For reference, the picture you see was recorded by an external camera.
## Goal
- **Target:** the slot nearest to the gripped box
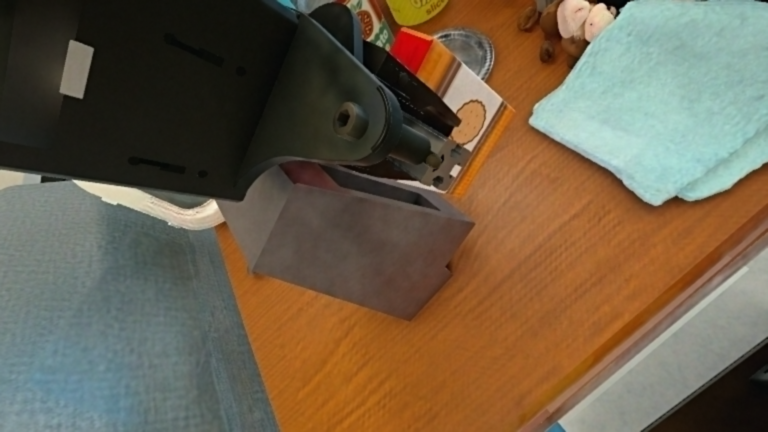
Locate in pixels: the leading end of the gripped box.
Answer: (410, 179)
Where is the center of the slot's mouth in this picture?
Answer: (388, 190)
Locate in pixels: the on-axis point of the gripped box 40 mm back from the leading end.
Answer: (458, 94)
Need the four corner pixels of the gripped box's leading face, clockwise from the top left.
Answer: (339, 152), (439, 182), (462, 198), (364, 174)
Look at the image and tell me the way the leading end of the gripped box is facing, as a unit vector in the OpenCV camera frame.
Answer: [-0.46, 0.83, 0.32]
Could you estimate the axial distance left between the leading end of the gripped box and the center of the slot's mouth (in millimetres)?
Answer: 10.0 mm
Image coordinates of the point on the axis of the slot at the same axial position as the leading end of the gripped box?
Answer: (399, 172)
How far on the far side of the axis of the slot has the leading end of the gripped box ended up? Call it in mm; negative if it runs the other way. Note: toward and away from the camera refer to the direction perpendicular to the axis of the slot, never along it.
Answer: -1.2
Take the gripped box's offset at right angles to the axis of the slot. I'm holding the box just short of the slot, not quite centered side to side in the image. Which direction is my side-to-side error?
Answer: Rightward.
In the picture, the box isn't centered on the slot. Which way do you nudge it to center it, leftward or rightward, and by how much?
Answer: Leftward, 5.7 mm
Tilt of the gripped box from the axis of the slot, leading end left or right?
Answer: Right
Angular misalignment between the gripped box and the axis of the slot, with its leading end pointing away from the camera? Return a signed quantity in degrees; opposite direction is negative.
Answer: 1
